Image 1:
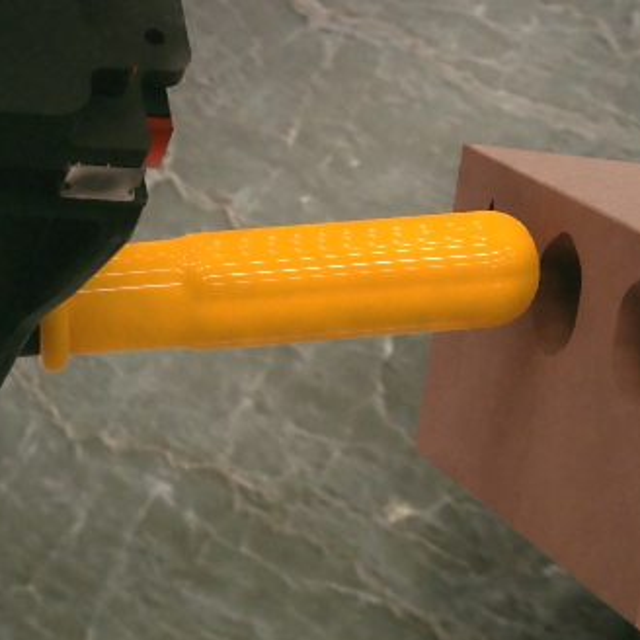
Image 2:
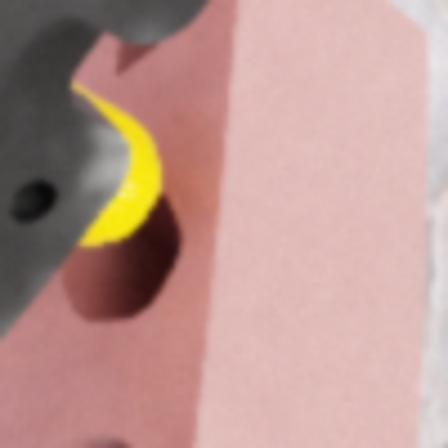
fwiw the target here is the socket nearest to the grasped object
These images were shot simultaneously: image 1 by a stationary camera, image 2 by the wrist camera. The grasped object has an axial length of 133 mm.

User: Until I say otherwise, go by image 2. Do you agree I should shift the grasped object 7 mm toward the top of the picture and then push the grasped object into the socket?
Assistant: Not yet. That move goes the wrong way. Tilt the grasped object's rear end 14° nearer to the camera, pivoting on its leading end. Move the grasped object 7 mm toward the bottom of the picture. Then slide it straight in.
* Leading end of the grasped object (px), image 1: [536, 265]
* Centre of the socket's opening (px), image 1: [556, 294]
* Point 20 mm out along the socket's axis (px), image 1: [427, 281]
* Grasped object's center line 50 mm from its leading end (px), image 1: [196, 292]
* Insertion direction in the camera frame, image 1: [0.94, 0.08, 0.34]
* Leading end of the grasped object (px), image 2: [137, 201]
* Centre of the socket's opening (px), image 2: [119, 252]
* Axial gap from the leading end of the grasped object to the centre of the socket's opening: 2 mm
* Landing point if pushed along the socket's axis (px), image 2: [145, 205]
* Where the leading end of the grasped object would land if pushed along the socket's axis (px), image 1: [546, 266]
